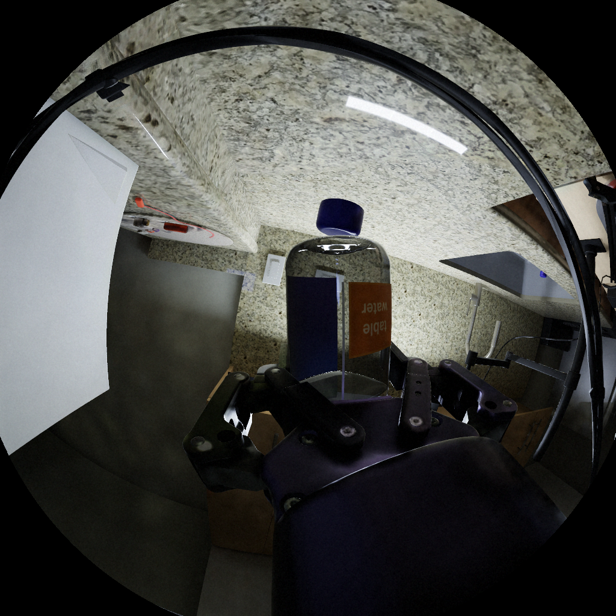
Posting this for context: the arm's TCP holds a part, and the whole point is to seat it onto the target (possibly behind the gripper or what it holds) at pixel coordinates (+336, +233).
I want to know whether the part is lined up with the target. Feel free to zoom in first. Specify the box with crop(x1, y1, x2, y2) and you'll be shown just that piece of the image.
crop(240, 200, 440, 400)
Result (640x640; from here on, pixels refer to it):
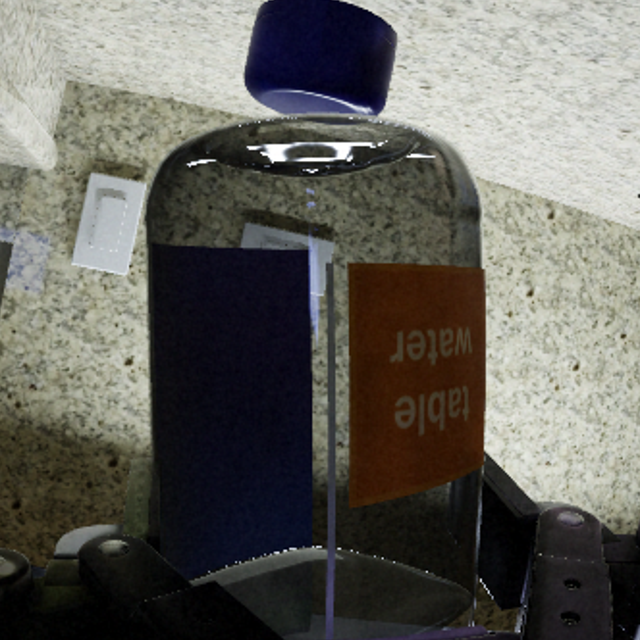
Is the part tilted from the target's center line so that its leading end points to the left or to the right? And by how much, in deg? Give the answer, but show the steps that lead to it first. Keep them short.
Leading end at (312, 142)
50 mm back along its center line: (317, 382)
If it were straight, that would be at (262, 377)
The difference has a component of 55.0 px to the right
At about 4.84 px/mm, that's 55.0 / 4.84 = 11.4 mm
Its rear end leans asin(11.4 / 50) = 13° that way, so its leading end points to the left
So: 13° left
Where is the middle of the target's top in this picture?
(310, 109)
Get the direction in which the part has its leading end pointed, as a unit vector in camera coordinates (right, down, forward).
[-0.02, -1.00, -0.06]
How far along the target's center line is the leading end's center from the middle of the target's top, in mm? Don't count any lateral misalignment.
7.1 mm
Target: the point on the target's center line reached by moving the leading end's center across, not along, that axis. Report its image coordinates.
(304, 140)
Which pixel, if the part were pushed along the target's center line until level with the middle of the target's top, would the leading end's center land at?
(318, 110)
